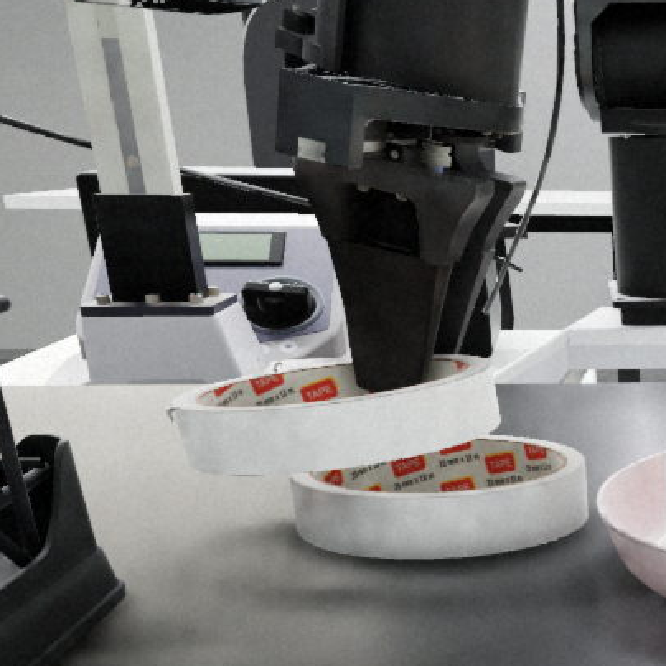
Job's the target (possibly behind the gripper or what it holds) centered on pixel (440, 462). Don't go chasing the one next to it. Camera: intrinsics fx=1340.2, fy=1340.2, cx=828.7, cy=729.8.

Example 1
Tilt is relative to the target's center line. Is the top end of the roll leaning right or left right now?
Left
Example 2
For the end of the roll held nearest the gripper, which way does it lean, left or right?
left
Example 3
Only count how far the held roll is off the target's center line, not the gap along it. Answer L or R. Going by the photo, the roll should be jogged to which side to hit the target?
R
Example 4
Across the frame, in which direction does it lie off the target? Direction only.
left
